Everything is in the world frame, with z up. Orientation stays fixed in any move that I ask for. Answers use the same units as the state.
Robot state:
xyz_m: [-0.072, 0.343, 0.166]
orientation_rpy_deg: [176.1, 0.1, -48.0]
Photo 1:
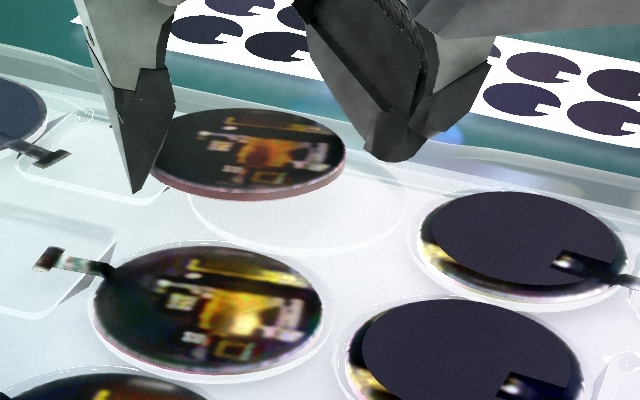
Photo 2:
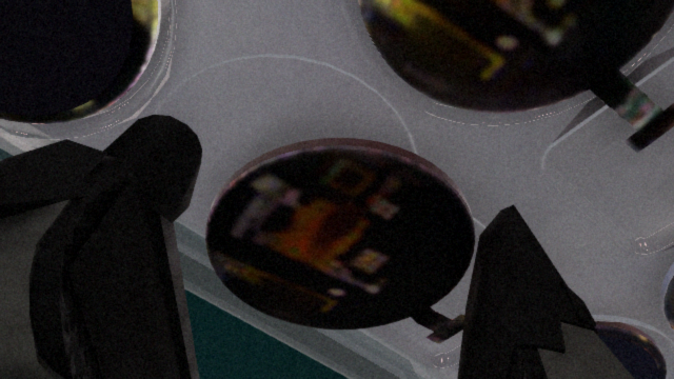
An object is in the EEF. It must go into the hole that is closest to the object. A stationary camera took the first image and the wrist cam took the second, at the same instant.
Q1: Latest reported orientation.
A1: [176.1, 0.1, -48.0]

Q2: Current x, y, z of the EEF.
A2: [-0.072, 0.343, 0.166]
